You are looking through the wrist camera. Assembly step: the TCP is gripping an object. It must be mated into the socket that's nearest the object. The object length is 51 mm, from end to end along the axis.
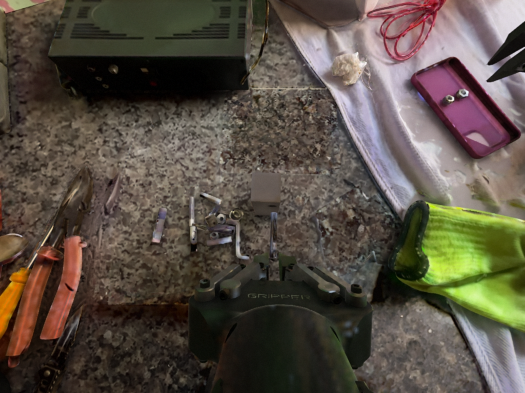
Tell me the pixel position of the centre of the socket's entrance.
(272,206)

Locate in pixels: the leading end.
(274,212)

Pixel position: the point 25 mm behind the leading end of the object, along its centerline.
(273,236)

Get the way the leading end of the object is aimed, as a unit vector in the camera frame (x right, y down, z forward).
[0.03, -0.97, 0.26]

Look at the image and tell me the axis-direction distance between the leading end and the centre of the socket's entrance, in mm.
7.9

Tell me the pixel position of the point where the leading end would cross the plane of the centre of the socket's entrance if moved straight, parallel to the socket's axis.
(274,205)

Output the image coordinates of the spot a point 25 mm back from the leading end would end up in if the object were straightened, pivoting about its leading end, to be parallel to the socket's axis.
(273,236)

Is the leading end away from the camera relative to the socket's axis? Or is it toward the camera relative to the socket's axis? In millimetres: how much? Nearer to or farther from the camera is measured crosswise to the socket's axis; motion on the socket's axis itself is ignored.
Hard to tell from this view: probably between 19.0 mm toward and 1.0 mm away. A closer look or another angle would help.

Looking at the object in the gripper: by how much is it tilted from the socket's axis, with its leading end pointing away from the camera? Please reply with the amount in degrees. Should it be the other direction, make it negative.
0
